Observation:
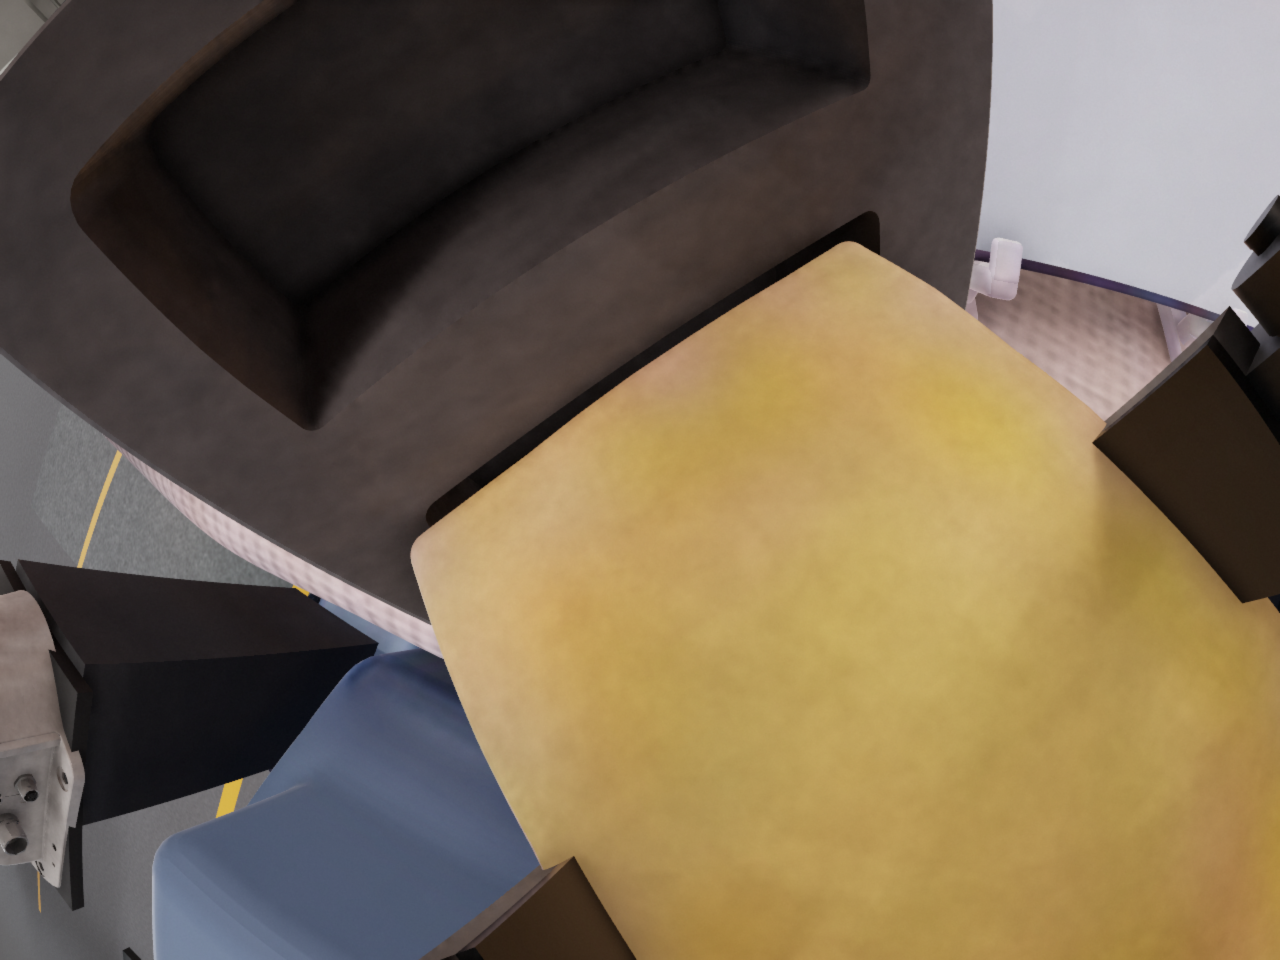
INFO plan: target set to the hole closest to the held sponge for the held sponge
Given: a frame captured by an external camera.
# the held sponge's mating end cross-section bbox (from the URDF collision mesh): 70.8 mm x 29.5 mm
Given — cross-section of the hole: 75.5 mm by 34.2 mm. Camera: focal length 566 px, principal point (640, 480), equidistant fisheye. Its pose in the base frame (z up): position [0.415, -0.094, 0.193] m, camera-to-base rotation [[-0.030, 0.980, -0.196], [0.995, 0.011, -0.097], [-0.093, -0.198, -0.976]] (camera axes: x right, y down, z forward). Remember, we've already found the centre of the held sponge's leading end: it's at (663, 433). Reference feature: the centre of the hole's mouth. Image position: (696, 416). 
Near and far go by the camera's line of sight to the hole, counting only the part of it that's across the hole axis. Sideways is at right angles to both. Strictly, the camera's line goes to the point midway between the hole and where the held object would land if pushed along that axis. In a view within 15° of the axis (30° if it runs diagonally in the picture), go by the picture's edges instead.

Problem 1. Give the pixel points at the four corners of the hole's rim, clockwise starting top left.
(412, 517), (879, 202), (877, 355), (536, 602)

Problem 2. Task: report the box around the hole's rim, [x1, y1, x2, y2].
[412, 202, 879, 602]

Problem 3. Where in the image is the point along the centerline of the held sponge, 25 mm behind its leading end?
(776, 569)

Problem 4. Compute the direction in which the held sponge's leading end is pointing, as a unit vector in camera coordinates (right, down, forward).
[-0.49, -0.66, 0.57]

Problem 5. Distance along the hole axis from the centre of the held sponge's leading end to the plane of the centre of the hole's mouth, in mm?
2 mm

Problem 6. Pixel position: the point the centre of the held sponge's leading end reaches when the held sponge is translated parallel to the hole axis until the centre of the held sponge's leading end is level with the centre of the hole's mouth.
(657, 426)

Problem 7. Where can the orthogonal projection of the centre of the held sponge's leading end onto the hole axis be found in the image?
(702, 423)

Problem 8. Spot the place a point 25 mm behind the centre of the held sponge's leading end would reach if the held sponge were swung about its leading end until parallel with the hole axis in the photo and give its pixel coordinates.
(777, 569)

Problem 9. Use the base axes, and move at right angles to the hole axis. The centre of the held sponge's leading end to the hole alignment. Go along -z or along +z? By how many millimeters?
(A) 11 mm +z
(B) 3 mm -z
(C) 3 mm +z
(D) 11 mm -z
B

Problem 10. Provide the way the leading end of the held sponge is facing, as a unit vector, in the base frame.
[-0.74, -0.55, -0.38]

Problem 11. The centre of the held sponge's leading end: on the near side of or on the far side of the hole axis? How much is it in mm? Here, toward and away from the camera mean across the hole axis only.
4 mm to the near side

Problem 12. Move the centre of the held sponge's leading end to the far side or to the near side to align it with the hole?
far side

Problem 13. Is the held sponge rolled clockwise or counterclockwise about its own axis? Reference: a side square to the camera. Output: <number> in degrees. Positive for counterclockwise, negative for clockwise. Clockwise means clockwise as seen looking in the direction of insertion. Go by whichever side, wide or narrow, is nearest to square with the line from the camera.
-8

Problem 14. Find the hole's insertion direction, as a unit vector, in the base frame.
[-0.74, -0.56, -0.37]

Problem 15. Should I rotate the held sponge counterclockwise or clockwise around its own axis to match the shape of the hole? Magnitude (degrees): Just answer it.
1° clockwise

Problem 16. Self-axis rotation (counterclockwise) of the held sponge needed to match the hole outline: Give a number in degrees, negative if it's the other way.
-1

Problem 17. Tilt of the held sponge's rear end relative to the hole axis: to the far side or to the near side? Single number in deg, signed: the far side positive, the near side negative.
-1

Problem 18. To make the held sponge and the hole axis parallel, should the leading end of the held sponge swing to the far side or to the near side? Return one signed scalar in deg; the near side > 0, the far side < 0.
1

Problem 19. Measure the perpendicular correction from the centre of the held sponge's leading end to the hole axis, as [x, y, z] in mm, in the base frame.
[-2.5, 5.3, -3.1]
